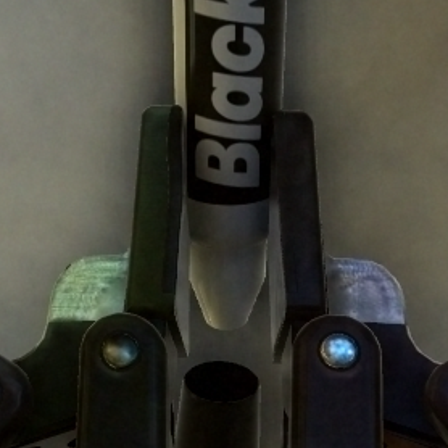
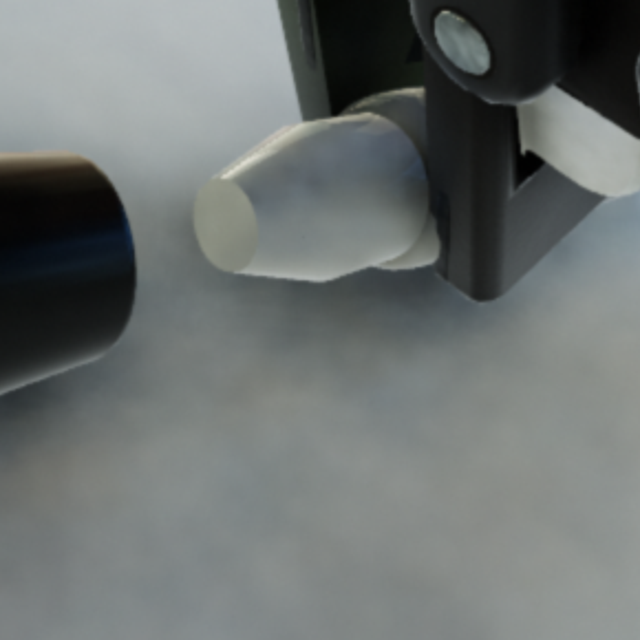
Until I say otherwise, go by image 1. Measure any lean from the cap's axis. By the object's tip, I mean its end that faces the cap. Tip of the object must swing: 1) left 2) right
1
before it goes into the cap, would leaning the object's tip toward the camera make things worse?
no
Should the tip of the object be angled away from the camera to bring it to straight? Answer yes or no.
no
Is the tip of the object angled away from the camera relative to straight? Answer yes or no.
yes
